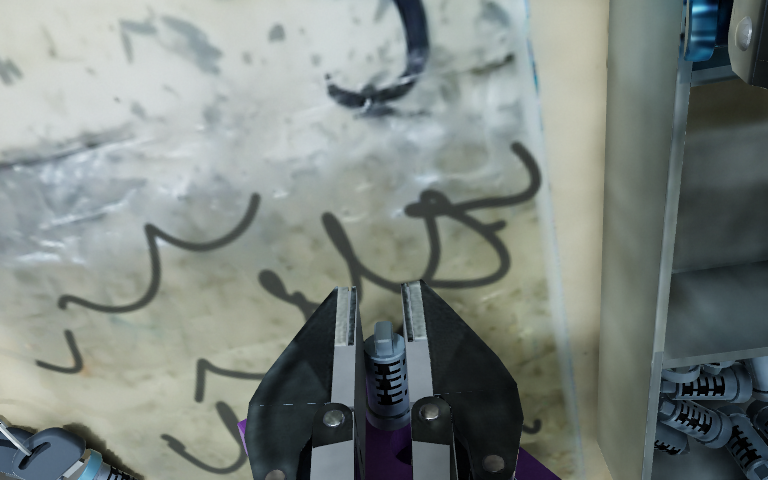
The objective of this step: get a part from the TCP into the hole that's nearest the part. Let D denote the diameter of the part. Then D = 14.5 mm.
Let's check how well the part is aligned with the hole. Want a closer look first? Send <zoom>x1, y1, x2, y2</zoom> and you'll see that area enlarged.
<zoom>270, 230, 520, 480</zoom>
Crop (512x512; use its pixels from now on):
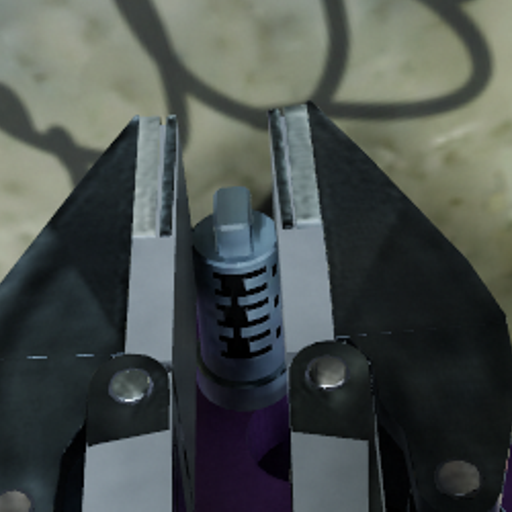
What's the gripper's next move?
Shift the part 7.6 mm right and 4.7 mm to the near side. Then slide it straight in.
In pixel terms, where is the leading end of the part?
[246, 373]
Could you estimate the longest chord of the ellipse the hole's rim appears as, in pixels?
119 px
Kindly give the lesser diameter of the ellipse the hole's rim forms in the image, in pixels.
95 px
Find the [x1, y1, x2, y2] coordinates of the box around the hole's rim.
[246, 388, 364, 483]
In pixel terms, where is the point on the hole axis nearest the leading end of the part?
[301, 393]
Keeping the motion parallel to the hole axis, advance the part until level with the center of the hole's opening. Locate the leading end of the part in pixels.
[251, 413]
